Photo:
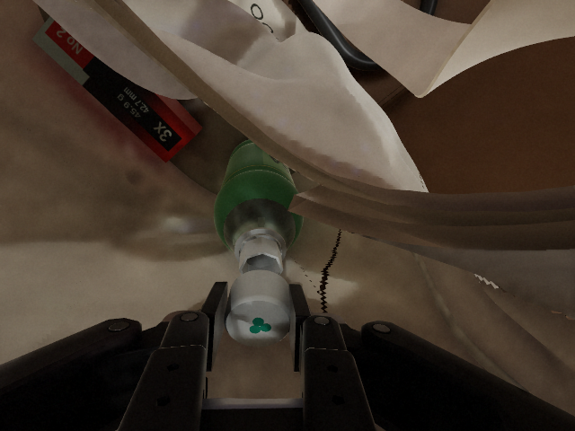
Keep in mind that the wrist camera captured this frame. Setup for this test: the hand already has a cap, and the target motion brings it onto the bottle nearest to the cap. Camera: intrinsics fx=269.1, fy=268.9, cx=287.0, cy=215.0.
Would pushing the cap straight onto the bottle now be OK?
No. Swing the cap's tail end 4° right and 2° away from the camera, pivoting on its leading end. Then guide it straight on.
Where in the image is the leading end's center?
(260, 294)
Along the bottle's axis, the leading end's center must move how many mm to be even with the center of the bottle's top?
19.3 mm
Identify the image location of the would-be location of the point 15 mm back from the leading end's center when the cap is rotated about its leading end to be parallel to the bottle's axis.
(260, 318)
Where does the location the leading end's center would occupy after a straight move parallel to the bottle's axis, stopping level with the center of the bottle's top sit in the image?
(260, 269)
